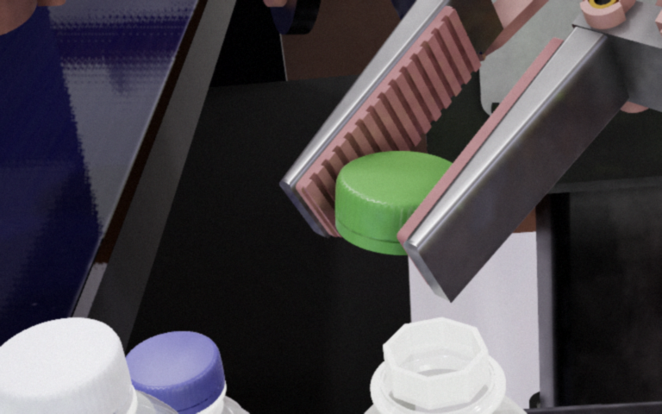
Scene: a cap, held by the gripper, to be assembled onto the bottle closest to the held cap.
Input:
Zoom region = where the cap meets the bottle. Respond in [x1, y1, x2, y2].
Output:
[280, 110, 570, 400]
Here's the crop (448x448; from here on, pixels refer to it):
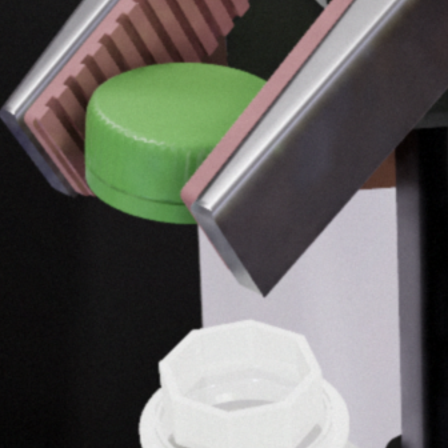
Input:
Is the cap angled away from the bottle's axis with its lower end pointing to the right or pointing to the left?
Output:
Left
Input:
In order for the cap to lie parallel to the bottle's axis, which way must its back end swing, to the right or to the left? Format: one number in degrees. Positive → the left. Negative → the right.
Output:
6
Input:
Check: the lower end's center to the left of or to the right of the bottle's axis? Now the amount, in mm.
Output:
5 mm left
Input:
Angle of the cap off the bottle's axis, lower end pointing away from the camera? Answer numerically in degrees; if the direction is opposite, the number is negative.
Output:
-3
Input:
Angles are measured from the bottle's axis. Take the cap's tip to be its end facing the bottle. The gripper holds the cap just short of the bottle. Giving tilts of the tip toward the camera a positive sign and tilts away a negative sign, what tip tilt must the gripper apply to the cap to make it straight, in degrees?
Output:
-3°
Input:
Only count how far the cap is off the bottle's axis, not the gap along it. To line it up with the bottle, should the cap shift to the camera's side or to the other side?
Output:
the camera's side
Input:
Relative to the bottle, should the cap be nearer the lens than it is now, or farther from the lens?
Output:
Nearer
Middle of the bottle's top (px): (239, 367)
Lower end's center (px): (187, 174)
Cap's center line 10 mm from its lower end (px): (189, 111)
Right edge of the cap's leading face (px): (290, 176)
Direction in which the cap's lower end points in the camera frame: [-0.01, 0.90, 0.44]
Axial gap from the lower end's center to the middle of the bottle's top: 29 mm
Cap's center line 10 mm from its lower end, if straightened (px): (181, 113)
